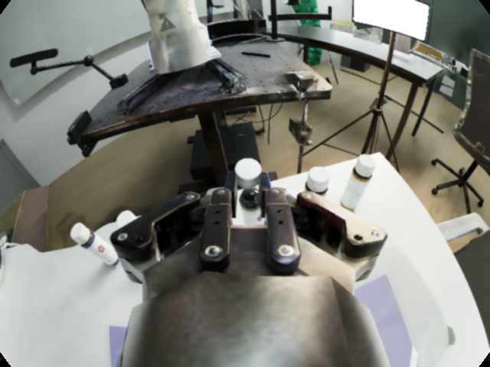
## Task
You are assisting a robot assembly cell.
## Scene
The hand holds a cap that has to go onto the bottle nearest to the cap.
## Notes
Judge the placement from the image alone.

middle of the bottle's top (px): (250, 193)
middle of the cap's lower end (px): (247, 177)
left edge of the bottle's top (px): (241, 194)
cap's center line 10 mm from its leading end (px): (248, 171)
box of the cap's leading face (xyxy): [235, 167, 260, 188]
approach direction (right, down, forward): [0.11, 0.65, 0.75]
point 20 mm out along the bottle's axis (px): (248, 178)
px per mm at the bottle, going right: 1.1
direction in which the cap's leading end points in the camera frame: [0.00, 0.49, 0.87]
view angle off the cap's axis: 31.2°
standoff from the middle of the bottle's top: 21 mm

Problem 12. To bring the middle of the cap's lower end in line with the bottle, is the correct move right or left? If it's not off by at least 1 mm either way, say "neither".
neither

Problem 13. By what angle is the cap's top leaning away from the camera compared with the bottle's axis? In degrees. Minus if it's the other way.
-11.7

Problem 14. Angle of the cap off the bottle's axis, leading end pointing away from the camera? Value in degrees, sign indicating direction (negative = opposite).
+11.7

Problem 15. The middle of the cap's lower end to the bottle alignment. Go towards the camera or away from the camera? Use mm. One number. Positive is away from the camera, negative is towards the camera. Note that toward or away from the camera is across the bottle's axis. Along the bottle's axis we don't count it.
0
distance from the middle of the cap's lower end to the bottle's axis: 0 mm
